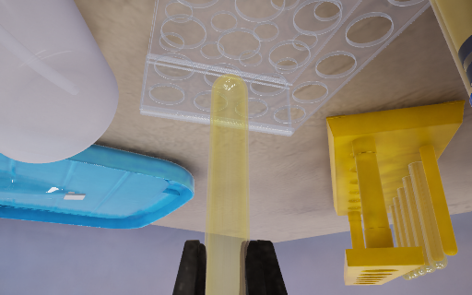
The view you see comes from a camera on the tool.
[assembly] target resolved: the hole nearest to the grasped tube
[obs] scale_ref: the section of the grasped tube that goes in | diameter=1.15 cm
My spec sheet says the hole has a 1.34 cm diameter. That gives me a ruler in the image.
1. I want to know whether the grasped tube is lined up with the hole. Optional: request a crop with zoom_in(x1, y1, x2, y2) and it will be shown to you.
zoom_in(130, 10, 350, 230)
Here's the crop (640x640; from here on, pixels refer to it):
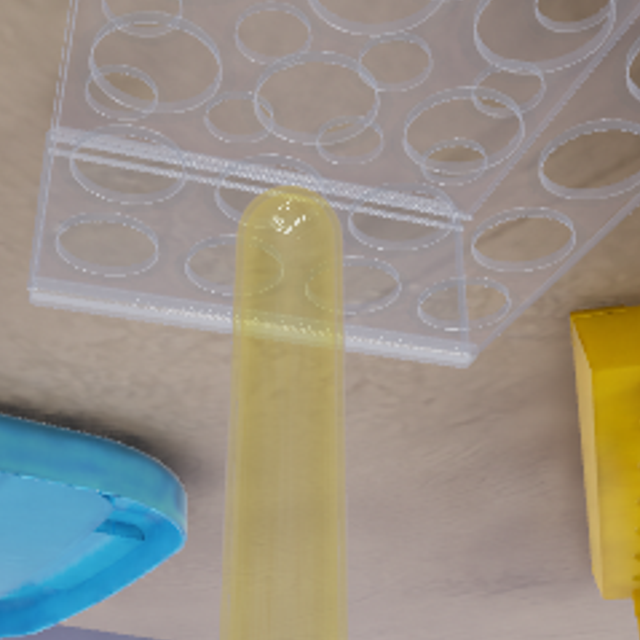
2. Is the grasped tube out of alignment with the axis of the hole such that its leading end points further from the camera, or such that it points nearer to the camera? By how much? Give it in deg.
Further, 1.0°
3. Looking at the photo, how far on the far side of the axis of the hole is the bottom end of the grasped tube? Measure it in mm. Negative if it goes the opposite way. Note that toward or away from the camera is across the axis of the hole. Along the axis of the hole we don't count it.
+2.0
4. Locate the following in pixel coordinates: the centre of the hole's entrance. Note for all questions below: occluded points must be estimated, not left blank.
[316, 105]
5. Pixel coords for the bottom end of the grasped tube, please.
[290, 195]
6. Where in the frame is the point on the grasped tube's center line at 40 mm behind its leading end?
[284, 549]
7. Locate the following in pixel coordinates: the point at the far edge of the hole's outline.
[315, 143]
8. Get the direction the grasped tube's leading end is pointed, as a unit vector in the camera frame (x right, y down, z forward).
[0.01, -0.91, 0.42]
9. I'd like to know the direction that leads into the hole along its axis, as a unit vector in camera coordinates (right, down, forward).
[0.00, -0.92, 0.40]
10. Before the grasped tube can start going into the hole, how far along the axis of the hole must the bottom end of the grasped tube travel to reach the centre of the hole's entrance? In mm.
10.6 mm
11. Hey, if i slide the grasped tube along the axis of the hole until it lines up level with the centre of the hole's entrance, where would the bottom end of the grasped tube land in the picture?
[291, 117]
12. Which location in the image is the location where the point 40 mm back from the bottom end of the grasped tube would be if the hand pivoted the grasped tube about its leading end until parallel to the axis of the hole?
[287, 551]
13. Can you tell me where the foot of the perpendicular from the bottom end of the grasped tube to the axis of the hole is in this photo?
[316, 184]
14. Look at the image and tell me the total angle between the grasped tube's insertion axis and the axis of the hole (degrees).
1.1°
